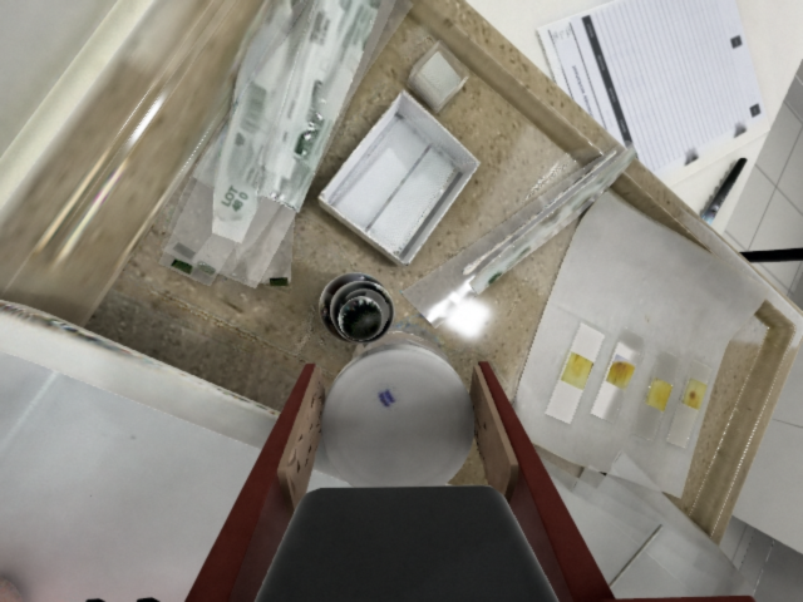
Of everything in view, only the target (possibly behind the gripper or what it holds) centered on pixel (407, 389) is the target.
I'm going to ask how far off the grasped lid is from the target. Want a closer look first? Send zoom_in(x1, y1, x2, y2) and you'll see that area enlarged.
zoom_in(240, 270, 560, 590)
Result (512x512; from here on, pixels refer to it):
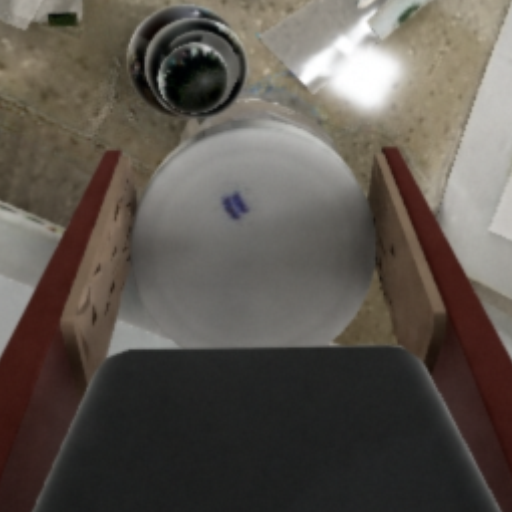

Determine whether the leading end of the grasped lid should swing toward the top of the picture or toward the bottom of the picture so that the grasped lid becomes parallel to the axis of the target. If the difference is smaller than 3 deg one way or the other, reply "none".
none

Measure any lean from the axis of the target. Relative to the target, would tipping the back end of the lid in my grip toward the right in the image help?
Yes

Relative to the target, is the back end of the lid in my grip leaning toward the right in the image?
No

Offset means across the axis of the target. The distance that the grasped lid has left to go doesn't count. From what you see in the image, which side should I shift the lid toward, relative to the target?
The right
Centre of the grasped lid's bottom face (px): [253, 233]
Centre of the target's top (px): [267, 192]
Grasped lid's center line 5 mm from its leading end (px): [253, 243]
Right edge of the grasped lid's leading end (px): [368, 232]
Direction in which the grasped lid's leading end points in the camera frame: [-0.02, -0.04, 1.00]
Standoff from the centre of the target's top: 26.7 mm
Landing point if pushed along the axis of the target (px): [231, 195]
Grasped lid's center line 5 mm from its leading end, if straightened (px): [258, 242]
